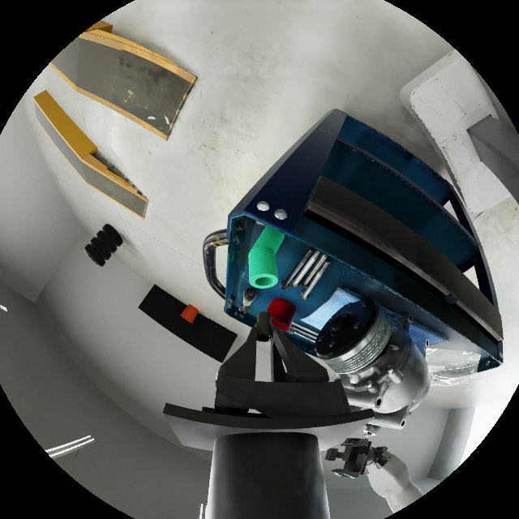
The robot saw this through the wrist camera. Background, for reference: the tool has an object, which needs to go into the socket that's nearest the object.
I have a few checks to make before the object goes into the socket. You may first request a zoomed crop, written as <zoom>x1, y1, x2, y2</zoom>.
<zoom>200, 250, 310, 360</zoom>
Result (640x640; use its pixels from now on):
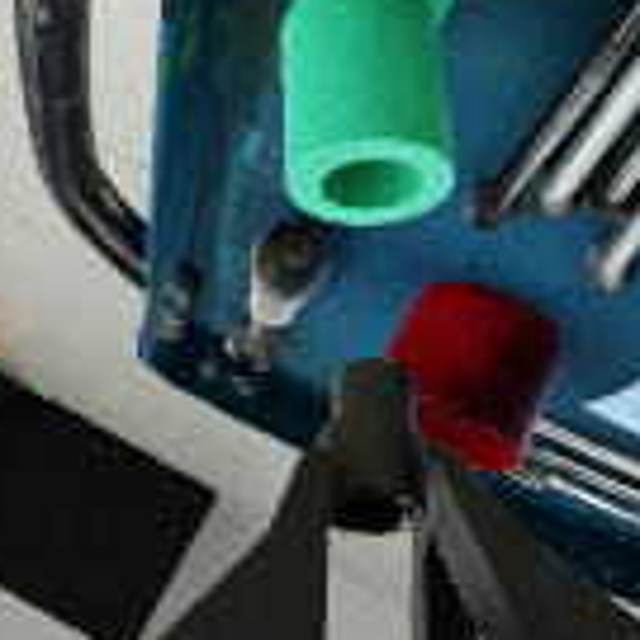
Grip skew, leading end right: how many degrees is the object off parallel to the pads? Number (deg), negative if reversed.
-1
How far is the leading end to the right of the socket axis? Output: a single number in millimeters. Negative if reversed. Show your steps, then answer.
Leading end at (375, 375), socket at (371, 185)
Gap along the axis ≈ 34.0 mm
Pushed straight in, it lands at (362, 192)
Its miss has a component of 10.1 px left
Scale that way ≈ 5.8 px/mm
Offset = 10.1 / 5.8 = 1.7 mm
Final answer: -1.7
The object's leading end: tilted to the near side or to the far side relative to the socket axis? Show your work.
If it were straight, the object would be seen about 70° from end-on
It's seen about 58° from end-on
Its rear end leans 70 - 58 = 12° to the near side, so its leading end points to the far side
Final answer: Far side
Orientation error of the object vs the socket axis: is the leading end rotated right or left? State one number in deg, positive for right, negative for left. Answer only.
+5
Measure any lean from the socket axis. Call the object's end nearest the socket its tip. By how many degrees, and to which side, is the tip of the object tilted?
5° to the right
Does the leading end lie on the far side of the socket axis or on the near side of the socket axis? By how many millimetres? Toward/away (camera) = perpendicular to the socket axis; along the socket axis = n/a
2.5 mm to the far side
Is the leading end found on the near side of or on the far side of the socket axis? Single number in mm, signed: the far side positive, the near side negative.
+2.5
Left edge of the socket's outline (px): (319, 189)
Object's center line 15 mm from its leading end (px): (373, 457)
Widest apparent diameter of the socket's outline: 105 px
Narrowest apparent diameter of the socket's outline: 51 px
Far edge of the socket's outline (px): (373, 209)
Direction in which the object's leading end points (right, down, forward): [0.04, -0.67, 0.74]
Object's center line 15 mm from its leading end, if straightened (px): (381, 464)
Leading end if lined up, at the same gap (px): (386, 369)
